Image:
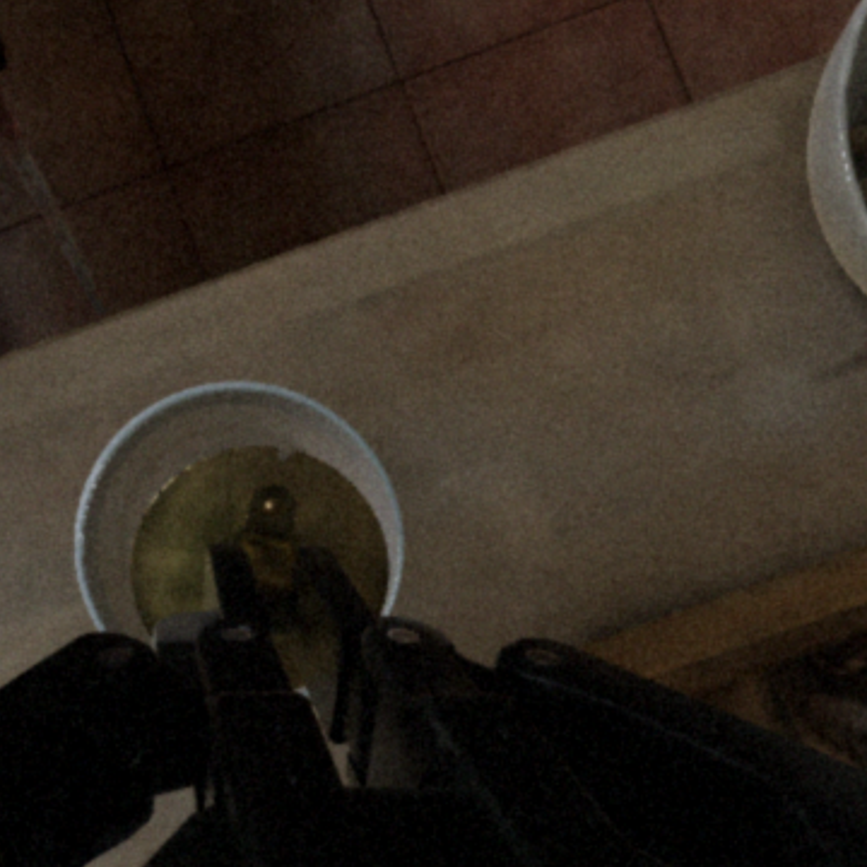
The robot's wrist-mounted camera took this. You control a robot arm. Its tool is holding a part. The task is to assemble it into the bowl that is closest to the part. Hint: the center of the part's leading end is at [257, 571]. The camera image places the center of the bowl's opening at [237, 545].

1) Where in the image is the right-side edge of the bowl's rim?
[398, 546]

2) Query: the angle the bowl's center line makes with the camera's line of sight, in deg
2.2

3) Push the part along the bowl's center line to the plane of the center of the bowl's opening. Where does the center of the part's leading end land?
[252, 565]

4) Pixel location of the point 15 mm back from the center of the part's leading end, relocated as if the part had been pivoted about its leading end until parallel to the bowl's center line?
[261, 575]

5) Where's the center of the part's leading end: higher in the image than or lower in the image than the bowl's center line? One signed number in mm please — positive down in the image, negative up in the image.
5.1

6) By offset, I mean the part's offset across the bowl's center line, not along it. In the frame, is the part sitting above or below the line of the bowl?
Below

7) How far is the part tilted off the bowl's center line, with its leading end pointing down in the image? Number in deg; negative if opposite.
-12.1

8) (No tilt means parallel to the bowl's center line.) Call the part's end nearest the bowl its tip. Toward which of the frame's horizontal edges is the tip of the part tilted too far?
Toward the top edge

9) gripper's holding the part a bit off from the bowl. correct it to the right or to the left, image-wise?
to the left

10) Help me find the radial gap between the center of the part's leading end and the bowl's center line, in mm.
6.4
